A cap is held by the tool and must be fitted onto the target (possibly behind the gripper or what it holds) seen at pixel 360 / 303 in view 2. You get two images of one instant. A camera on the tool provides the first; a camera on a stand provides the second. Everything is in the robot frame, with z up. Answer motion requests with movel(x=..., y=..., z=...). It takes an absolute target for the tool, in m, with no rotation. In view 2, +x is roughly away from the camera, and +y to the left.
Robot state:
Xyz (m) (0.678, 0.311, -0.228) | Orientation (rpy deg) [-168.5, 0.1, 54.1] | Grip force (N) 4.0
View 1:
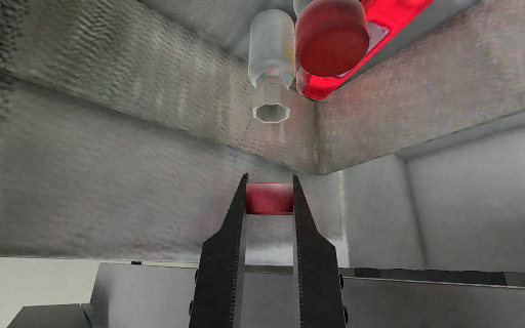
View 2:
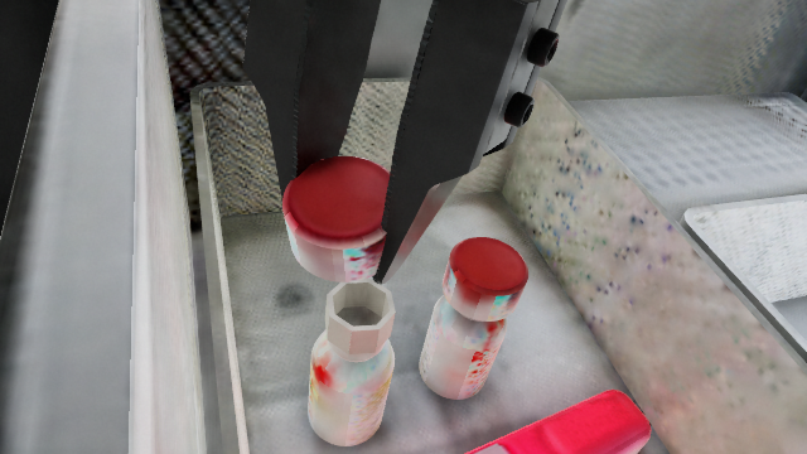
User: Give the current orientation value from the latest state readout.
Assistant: [-168.5, 0.1, 54.1]

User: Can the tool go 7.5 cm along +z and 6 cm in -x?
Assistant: movel(x=0.618, y=0.311, z=-0.153)

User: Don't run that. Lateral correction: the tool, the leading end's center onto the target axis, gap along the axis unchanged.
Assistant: movel(x=0.686, y=0.305, z=-0.228)
